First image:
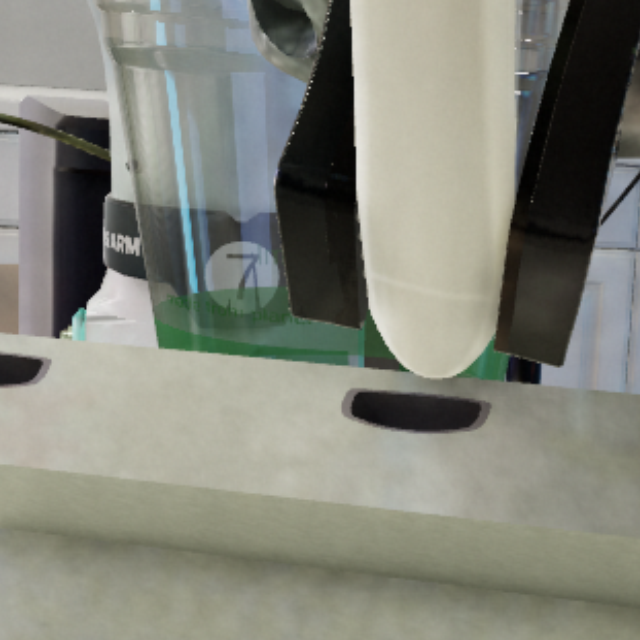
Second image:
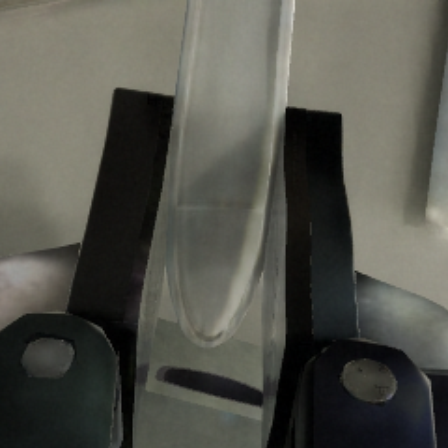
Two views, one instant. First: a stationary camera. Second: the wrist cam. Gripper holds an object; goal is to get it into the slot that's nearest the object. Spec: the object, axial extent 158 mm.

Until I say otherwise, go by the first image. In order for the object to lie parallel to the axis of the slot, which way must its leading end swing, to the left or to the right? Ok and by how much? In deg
14° right
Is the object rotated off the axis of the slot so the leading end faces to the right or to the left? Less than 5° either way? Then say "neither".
Left
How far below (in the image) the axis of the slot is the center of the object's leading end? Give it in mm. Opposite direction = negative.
-1
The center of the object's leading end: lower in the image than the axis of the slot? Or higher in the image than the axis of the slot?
Higher
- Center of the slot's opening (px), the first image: (414, 412)
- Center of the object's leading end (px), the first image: (433, 372)
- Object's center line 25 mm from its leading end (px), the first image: (433, 260)
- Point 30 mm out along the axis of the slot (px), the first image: (328, 287)
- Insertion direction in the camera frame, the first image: [0.14, 0.35, 0.93]
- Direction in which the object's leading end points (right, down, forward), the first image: [-0.11, 0.34, 0.94]
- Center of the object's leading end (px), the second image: (206, 343)
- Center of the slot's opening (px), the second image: (214, 385)
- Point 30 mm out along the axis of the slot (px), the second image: (294, 215)
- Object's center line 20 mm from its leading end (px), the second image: (219, 221)
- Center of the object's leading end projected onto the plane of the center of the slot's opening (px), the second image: (187, 386)
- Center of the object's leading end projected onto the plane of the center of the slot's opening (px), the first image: (451, 401)
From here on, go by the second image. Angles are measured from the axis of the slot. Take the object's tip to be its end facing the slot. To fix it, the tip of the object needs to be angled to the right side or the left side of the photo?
It needs to be angled to the left side.
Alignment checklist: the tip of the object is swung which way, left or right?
right
